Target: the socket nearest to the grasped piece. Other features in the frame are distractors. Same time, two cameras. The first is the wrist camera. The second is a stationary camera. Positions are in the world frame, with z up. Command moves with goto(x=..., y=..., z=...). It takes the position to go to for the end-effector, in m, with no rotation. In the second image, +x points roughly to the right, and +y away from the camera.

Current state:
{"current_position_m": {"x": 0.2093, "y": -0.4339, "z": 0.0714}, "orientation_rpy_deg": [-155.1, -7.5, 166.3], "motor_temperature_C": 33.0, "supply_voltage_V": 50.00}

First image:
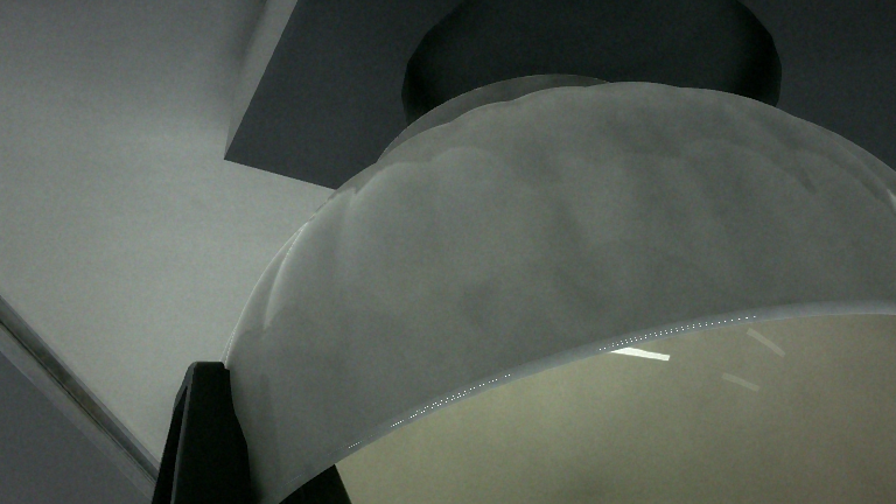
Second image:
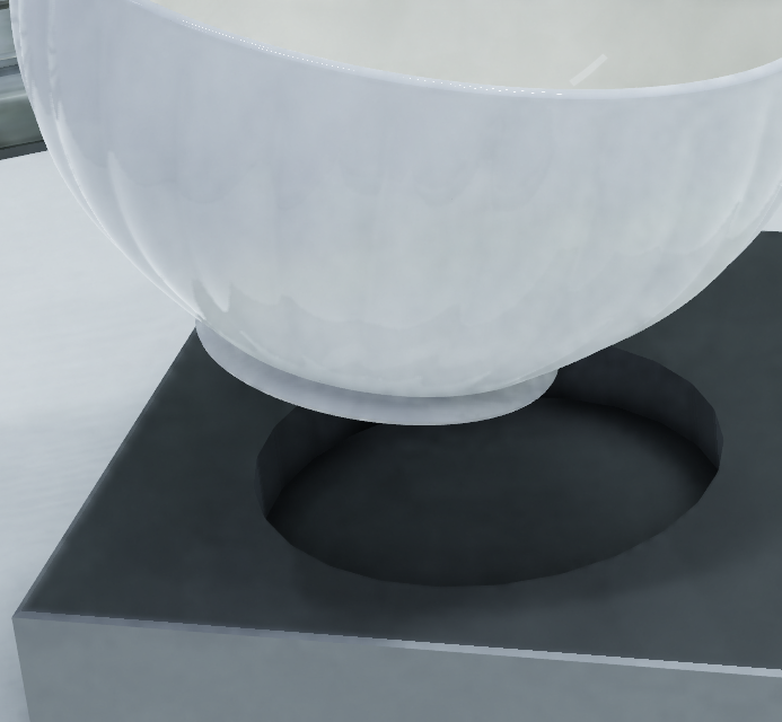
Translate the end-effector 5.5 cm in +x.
goto(x=0.2643, y=-0.4339, z=0.0714)
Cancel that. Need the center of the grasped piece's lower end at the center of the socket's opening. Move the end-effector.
goto(x=0.2241, y=-0.4334, z=0.0507)
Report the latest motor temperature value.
33.0 C
